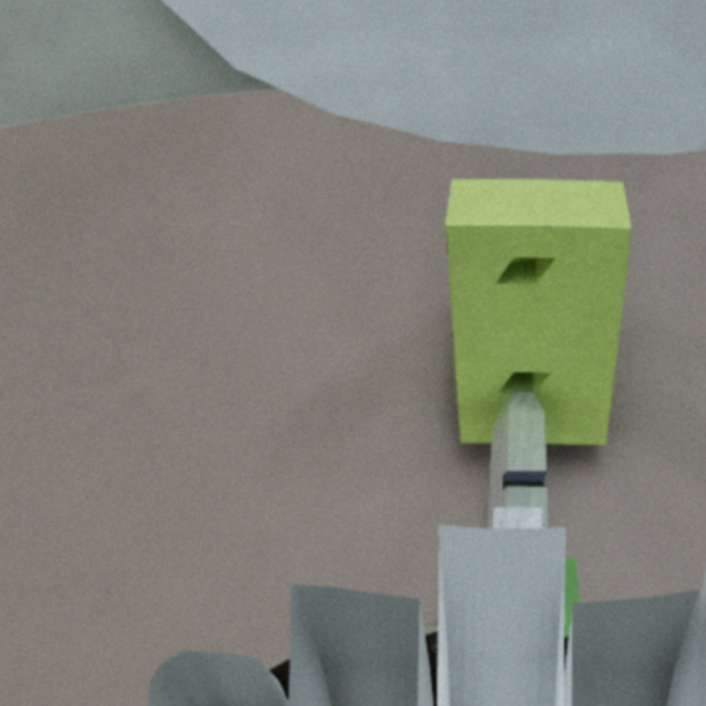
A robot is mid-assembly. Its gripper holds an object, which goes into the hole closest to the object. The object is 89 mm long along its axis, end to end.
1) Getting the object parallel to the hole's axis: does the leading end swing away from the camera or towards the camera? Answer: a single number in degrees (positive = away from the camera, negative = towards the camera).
-7.0
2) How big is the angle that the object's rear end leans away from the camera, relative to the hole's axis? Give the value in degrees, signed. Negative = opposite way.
-7.0
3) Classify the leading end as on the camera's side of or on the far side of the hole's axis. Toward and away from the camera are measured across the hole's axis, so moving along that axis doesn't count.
far side
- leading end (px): (518,396)
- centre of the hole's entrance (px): (523,383)
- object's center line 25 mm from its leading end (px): (517,450)
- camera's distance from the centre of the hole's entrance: 24.3 cm
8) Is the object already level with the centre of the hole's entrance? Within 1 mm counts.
yes
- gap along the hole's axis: 1 mm
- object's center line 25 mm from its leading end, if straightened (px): (517,458)
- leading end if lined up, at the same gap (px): (523,385)
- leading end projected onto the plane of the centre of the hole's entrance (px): (518,394)
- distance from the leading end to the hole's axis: 5 mm
